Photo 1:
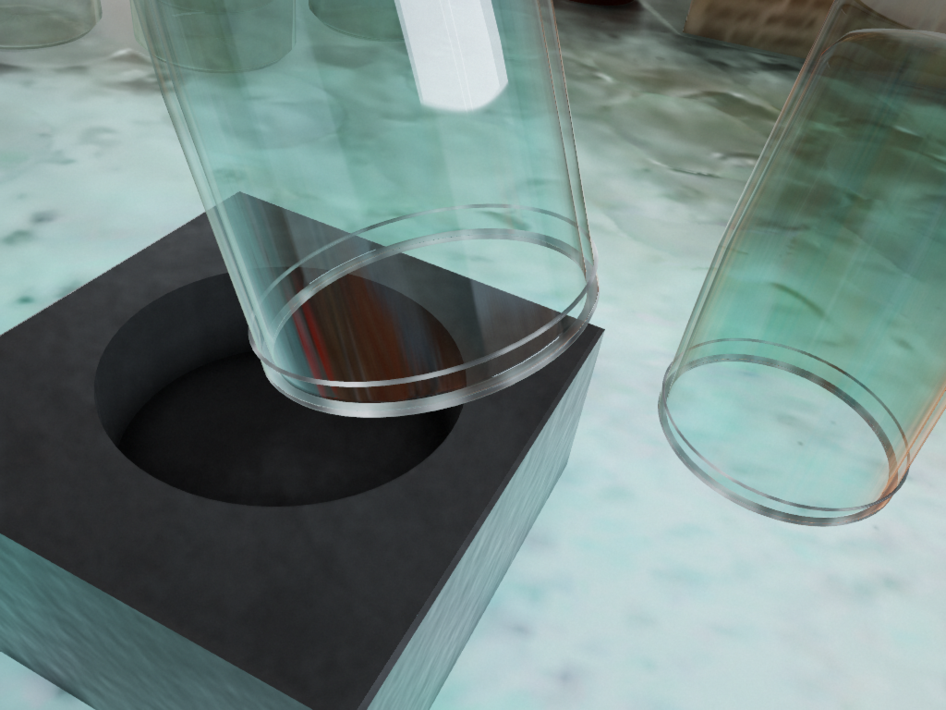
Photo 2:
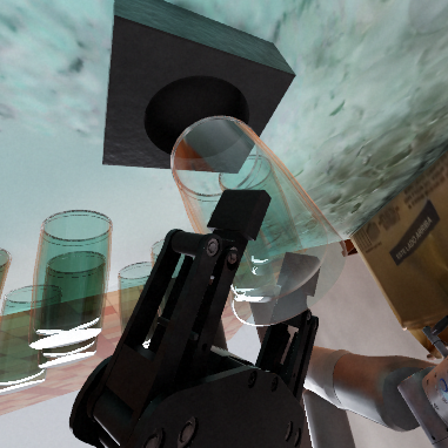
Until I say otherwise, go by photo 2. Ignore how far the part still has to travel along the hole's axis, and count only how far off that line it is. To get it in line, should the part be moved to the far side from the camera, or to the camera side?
To the camera side, 25.9 mm.

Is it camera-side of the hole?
No.

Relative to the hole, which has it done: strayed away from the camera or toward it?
away

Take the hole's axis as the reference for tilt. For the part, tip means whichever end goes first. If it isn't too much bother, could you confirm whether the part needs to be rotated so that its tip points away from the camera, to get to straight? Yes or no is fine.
No

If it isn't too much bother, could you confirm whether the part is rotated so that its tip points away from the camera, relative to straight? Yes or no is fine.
Yes

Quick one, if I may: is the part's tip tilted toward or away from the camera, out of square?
Away

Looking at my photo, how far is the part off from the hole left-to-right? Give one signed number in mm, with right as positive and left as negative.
+4.6 mm

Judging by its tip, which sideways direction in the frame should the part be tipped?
Right

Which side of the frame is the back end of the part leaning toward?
Right
